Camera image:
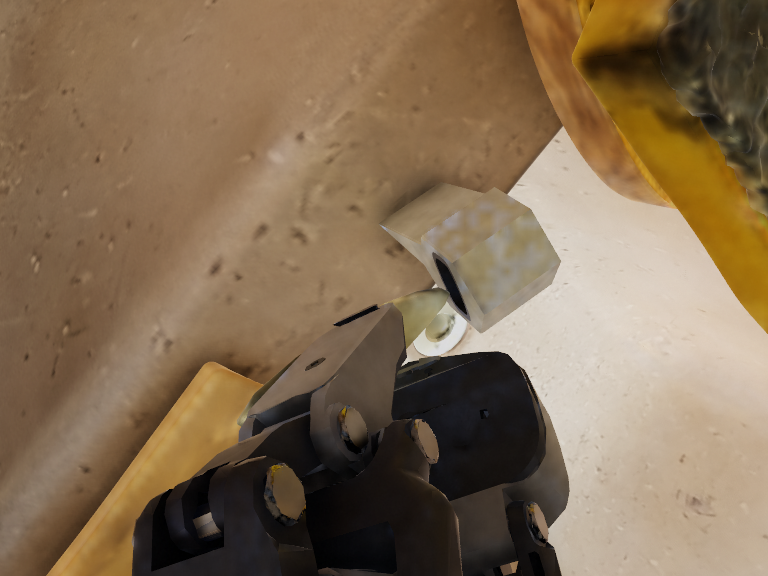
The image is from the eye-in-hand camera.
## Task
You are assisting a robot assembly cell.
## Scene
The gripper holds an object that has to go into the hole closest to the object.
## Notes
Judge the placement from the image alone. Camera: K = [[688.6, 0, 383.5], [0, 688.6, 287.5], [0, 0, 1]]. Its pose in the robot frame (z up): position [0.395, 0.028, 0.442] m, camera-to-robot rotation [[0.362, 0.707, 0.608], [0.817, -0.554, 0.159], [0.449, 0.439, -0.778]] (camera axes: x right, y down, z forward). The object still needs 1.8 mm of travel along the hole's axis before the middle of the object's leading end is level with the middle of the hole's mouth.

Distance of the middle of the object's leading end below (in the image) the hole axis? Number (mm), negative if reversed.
0
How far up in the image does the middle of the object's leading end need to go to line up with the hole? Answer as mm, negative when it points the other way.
0
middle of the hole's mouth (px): [451, 286]
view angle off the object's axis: 77°
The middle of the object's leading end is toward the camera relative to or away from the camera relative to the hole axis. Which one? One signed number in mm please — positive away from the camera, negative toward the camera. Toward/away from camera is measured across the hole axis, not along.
-2
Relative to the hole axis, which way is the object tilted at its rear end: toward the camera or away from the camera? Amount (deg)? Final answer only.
away, 1°
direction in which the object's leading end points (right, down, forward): [0.82, -0.55, 0.15]
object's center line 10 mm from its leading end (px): [414, 313]
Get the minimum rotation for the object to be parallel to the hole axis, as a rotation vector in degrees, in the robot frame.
[-1, 0, 0]
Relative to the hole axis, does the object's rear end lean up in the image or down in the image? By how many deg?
up, 1°
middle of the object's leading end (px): [448, 290]
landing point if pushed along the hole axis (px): [453, 286]
